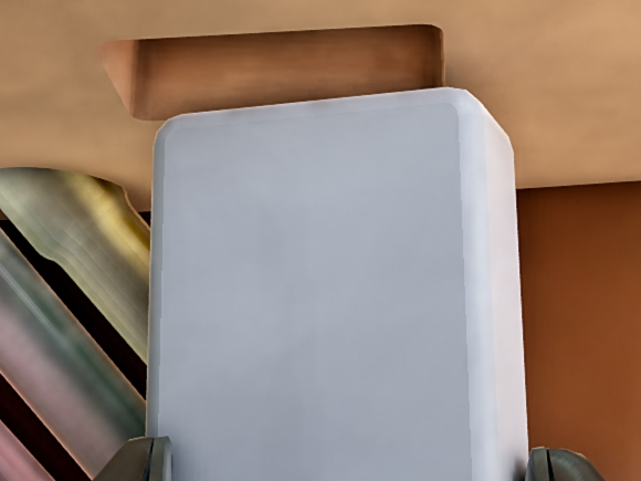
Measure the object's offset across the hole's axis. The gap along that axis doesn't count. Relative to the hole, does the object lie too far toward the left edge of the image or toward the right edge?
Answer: It lies too far toward the right edge.
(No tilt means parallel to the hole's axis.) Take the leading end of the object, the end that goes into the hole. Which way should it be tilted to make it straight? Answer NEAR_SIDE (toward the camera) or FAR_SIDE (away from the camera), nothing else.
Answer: FAR_SIDE
